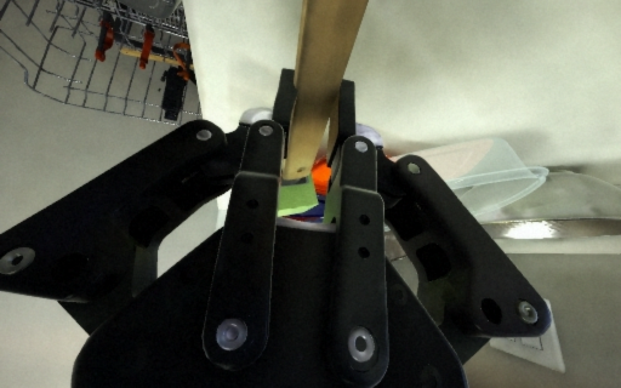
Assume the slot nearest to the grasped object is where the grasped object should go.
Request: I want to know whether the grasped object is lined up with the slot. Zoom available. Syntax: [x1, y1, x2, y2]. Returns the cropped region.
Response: [240, 80, 370, 210]
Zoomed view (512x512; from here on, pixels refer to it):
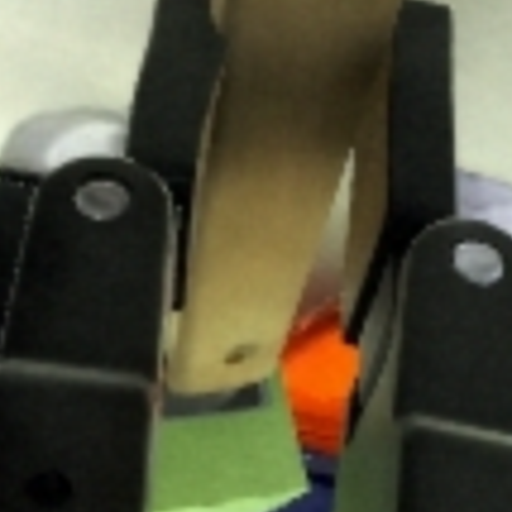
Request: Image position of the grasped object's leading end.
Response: (218, 377)
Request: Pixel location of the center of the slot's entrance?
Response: (207, 395)
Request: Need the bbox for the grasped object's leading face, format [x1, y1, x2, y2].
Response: [170, 359, 265, 396]
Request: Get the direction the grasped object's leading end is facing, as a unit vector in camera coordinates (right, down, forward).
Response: [-0.16, 0.32, 0.93]
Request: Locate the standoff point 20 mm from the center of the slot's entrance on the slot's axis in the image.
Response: (233, 365)
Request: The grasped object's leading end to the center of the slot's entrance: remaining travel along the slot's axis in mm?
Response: Unclear from this far: roughly 0 to 15 mm. A closer look would help.
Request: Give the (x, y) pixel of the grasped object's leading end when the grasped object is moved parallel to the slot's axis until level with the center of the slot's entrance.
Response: (206, 391)
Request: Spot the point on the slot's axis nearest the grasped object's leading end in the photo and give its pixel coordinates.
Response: (219, 381)
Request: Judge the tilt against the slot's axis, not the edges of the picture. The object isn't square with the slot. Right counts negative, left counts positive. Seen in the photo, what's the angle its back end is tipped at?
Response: 11°
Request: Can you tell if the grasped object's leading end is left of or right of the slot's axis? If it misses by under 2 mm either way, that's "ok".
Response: ok
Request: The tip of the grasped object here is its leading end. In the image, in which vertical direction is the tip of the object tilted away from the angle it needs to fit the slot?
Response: Down
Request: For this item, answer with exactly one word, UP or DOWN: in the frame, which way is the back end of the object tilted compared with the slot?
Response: UP
